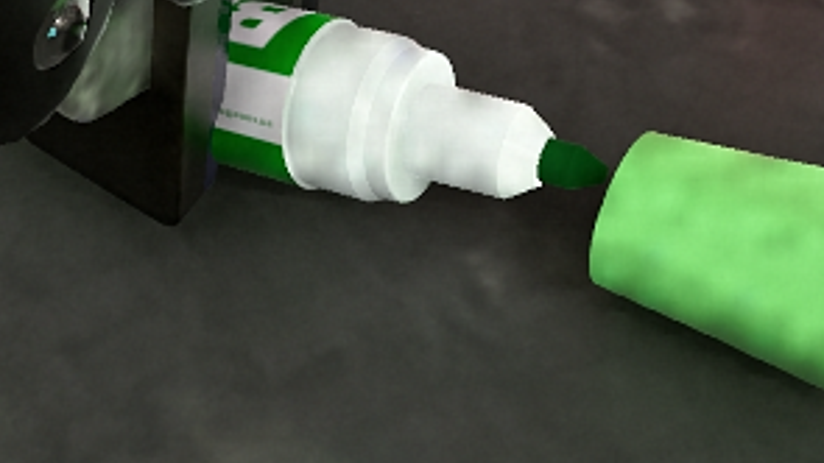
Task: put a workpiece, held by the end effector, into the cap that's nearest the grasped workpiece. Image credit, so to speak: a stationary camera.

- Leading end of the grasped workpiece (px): (606, 175)
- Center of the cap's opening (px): (624, 209)
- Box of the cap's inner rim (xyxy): [592, 139, 655, 276]
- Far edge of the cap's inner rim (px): (643, 214)
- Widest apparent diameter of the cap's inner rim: 146 px
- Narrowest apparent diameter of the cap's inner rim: 40 px
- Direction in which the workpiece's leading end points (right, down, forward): [0.87, 0.29, -0.39]
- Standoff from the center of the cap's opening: 2.1 mm
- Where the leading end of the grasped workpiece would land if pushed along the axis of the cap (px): (627, 181)
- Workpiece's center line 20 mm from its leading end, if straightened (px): (424, 116)
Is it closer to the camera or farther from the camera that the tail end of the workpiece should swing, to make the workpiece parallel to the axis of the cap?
Farther
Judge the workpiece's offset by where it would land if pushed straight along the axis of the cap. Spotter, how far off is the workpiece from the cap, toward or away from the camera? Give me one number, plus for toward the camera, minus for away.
+2.5 mm
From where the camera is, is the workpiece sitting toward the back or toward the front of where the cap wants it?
front
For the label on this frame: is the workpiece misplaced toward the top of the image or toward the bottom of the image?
Top
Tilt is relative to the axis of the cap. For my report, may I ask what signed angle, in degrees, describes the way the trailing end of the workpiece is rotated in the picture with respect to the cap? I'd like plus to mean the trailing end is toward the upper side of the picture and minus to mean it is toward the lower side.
-3.7°
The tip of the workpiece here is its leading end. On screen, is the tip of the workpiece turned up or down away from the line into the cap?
up
